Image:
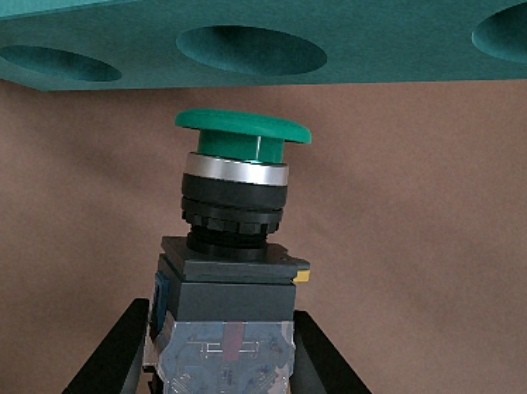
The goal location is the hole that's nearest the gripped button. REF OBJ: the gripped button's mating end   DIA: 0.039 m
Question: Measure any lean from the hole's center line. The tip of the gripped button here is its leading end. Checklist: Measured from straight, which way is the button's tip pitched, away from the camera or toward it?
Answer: The tip is pitched 7° toward the camera.

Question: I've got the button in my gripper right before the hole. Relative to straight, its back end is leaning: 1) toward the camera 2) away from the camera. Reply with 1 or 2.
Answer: 2

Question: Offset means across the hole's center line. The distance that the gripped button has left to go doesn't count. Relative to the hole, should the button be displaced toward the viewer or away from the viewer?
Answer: Toward the viewer

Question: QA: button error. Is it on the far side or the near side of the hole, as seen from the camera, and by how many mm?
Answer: Far side, 11 mm

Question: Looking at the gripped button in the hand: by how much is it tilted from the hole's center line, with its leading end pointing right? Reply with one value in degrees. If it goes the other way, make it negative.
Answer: 1

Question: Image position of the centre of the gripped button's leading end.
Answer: (244, 113)

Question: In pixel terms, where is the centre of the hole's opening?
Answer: (251, 54)

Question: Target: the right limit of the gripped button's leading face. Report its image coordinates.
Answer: (302, 120)

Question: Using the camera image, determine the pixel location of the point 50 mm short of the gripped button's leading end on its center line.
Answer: (221, 289)

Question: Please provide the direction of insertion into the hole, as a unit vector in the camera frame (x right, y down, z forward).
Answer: [0.12, -0.98, 0.17]

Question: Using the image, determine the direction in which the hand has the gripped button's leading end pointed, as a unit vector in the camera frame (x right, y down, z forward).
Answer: [0.13, -0.99, 0.04]

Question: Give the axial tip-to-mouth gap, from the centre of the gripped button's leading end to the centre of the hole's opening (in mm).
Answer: 14 mm

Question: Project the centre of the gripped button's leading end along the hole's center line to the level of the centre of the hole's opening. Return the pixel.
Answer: (250, 65)
